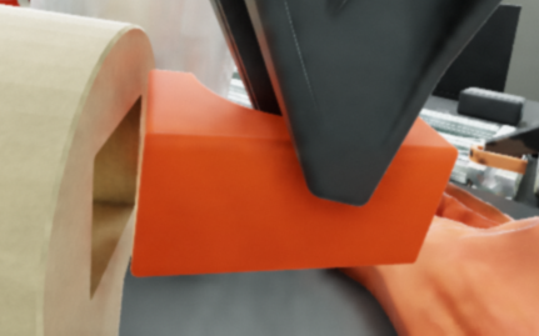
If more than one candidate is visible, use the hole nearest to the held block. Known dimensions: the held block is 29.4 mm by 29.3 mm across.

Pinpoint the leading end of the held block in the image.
(139, 163)
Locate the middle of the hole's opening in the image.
(118, 187)
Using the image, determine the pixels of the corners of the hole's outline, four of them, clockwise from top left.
(142, 92), (135, 205), (89, 304), (93, 157)
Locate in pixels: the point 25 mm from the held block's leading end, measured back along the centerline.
(263, 167)
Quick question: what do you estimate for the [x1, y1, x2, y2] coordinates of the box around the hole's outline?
[89, 92, 142, 304]
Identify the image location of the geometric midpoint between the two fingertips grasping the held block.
(314, 179)
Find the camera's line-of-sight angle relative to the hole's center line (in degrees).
77
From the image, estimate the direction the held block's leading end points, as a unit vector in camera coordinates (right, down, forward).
[-0.94, -0.09, -0.32]
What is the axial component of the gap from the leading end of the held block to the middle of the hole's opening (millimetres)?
4.7
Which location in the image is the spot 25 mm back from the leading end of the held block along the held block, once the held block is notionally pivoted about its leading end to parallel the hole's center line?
(267, 178)
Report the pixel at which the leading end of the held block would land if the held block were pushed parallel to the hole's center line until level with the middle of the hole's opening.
(114, 161)
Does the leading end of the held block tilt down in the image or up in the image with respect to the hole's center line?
down
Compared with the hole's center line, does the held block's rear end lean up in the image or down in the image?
up
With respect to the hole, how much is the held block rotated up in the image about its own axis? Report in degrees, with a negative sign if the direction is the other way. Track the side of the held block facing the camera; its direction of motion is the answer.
-2
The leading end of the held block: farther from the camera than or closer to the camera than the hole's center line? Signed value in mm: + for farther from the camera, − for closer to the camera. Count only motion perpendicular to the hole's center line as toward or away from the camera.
-7.4
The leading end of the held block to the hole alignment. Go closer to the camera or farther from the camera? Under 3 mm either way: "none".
farther
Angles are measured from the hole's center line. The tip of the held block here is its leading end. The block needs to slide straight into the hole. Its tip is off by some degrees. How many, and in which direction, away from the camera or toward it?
12 degrees, toward the camera.
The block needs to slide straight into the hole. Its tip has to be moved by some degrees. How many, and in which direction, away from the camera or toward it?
12 degrees, away from the camera.
